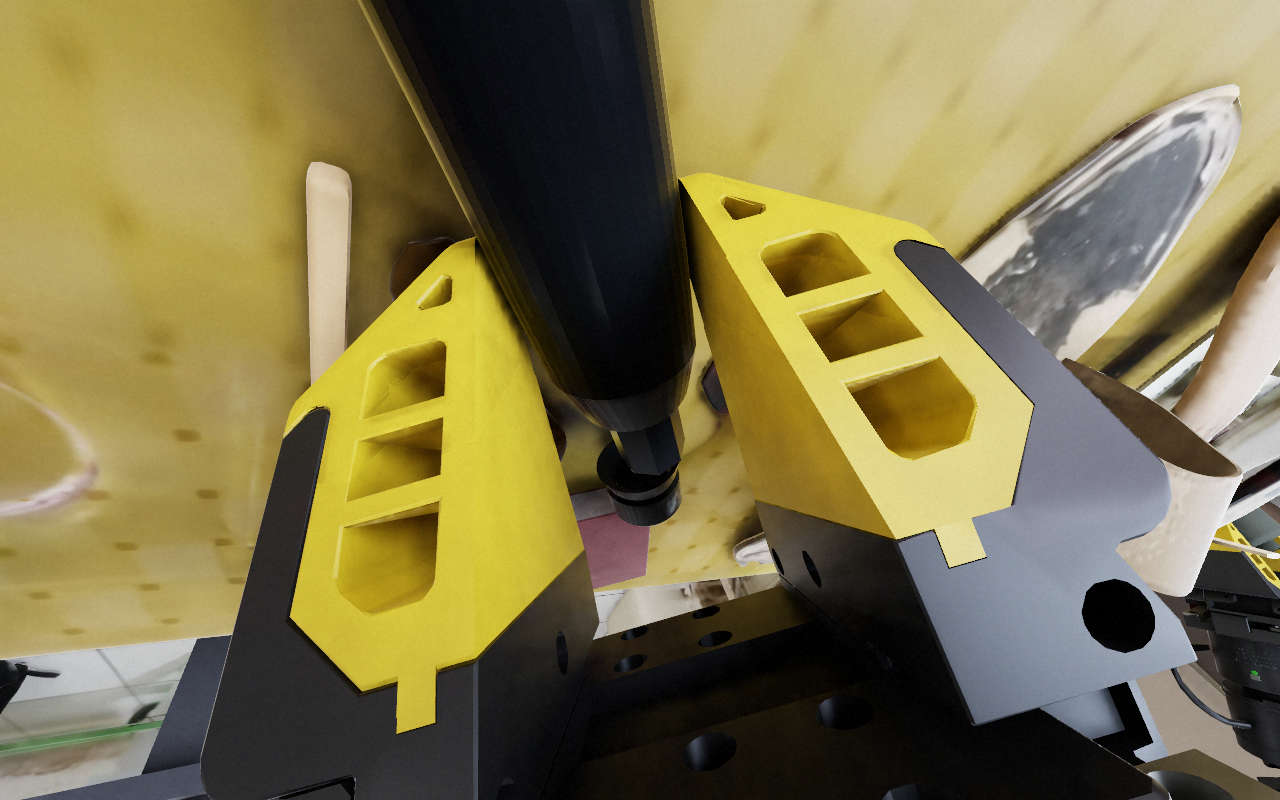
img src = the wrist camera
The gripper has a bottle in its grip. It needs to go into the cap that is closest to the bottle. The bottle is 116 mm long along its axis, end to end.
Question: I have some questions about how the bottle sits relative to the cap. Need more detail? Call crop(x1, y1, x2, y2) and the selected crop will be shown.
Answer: crop(510, 180, 880, 550)
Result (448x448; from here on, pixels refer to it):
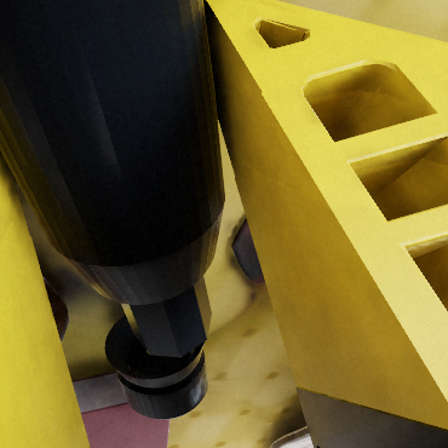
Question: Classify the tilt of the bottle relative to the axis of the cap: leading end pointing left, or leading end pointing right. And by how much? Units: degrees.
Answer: right, 4°
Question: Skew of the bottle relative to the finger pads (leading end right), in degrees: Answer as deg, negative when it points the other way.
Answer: 1
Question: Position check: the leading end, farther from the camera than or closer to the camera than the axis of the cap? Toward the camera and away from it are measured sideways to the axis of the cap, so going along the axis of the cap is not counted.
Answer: closer
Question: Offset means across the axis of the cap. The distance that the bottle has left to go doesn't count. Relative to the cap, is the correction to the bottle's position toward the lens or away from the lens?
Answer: Away from the lens
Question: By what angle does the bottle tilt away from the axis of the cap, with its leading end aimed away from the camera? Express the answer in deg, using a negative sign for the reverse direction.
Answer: 0
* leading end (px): x=173, y=324
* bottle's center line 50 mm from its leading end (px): x=119, y=148
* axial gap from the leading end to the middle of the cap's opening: 10 mm
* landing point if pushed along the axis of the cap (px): x=177, y=349
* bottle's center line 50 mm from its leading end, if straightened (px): x=140, y=143
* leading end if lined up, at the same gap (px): x=150, y=314
